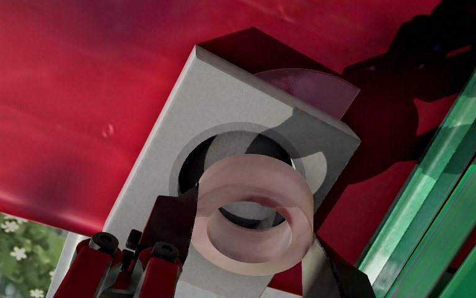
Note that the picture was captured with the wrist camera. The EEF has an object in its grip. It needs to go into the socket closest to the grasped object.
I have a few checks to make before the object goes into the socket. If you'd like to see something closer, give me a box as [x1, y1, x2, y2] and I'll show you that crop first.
[120, 28, 390, 298]
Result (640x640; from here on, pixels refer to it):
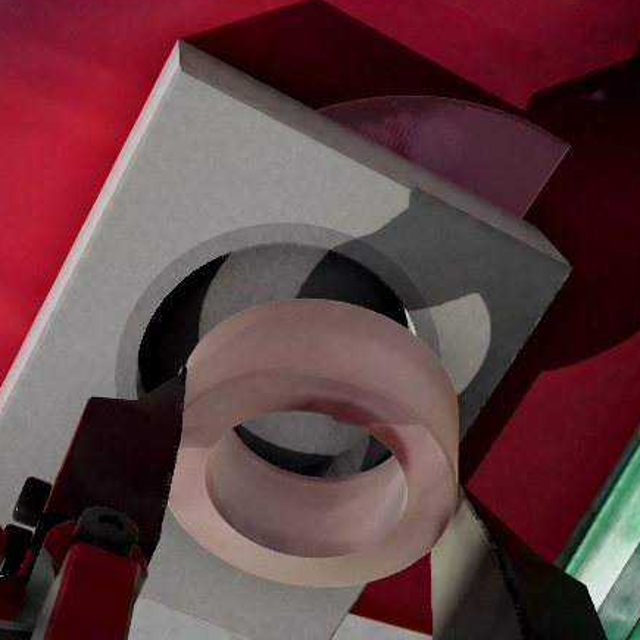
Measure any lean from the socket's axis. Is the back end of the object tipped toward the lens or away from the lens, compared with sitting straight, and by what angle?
Away from the lens, 12°
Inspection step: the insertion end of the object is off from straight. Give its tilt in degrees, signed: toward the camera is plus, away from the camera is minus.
12°
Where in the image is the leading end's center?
(317, 409)
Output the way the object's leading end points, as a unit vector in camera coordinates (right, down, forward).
[0.13, -0.58, 0.81]
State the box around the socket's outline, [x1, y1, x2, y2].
[136, 243, 421, 501]
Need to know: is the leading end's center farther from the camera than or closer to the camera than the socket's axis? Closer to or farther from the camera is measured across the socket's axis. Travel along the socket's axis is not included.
farther
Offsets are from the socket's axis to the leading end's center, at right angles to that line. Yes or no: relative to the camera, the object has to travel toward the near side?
Yes
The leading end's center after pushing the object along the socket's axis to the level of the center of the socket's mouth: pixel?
(309, 377)
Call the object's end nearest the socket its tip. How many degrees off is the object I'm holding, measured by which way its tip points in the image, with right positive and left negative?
15°
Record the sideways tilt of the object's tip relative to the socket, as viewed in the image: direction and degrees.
Right, 15°
